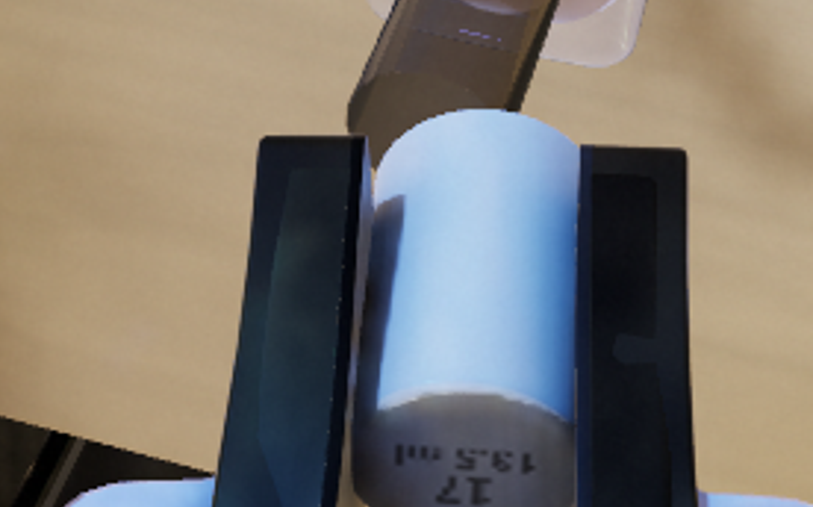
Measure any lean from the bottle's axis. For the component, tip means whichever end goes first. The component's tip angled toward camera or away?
away
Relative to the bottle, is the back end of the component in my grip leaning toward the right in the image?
Yes
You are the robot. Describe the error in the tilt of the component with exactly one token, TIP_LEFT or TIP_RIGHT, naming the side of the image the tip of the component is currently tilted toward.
TIP_LEFT
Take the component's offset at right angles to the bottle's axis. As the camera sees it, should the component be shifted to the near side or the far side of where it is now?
the far side
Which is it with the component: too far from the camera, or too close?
Too close to the camera, 4.3 mm.
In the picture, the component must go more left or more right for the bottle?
More left
